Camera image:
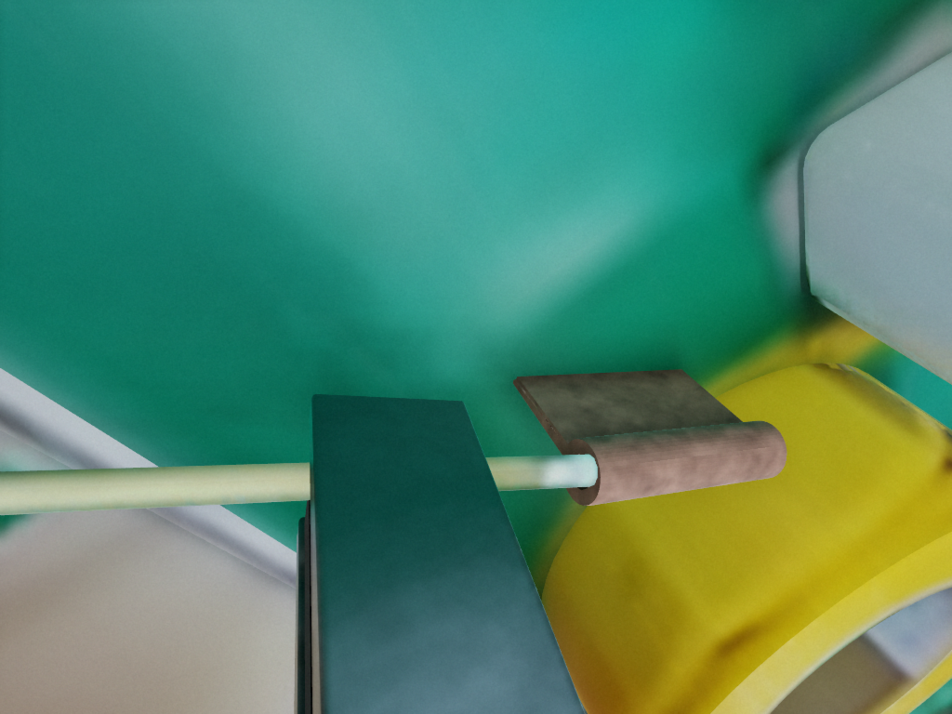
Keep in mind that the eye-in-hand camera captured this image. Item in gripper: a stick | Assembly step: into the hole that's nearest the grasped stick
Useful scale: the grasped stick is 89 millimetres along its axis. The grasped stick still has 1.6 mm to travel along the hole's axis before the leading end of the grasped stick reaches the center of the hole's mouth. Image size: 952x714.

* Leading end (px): (589, 470)
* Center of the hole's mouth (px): (580, 472)
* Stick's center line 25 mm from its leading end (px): (447, 476)
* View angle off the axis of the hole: 55.5 deg
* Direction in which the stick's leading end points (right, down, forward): [0.94, 0.03, 0.34]
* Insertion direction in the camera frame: [0.90, -0.03, 0.44]
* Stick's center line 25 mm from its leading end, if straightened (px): (454, 487)
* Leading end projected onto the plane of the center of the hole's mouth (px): (597, 469)

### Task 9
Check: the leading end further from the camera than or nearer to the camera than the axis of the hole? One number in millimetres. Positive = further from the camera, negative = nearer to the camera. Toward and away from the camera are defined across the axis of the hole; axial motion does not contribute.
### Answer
-5.1

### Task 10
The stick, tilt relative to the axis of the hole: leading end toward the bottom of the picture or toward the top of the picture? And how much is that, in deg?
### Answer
4.2 deg down

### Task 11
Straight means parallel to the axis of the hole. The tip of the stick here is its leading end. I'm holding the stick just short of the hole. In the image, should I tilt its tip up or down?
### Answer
Up

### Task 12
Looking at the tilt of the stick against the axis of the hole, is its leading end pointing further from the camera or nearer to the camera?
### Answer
Nearer
